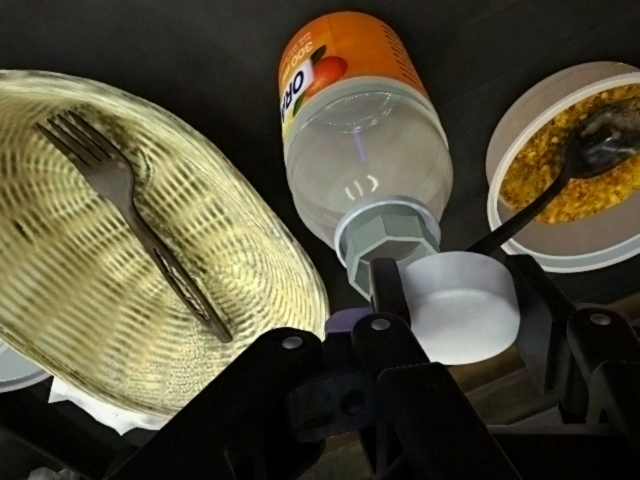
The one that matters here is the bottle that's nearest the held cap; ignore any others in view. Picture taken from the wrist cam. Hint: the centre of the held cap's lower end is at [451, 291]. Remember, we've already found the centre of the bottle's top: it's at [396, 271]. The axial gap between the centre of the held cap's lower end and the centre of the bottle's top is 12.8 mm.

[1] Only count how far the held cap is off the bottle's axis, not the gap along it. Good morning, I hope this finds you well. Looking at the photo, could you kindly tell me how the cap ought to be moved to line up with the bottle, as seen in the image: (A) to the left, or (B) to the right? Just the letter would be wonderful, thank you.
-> A
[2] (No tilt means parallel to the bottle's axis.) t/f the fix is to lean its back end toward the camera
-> true
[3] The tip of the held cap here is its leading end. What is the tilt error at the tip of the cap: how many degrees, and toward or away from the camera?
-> 3° toward the camera
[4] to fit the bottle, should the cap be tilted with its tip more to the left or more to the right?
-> left
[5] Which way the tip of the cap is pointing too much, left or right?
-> It points too much to the right.
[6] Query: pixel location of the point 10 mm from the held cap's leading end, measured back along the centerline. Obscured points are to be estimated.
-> [454, 320]
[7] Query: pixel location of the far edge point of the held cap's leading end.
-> [461, 325]
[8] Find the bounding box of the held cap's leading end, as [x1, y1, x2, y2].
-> [390, 250, 514, 326]
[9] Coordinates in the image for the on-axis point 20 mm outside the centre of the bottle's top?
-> [410, 321]
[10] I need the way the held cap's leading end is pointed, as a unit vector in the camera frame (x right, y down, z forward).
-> [0.06, -0.72, 0.69]
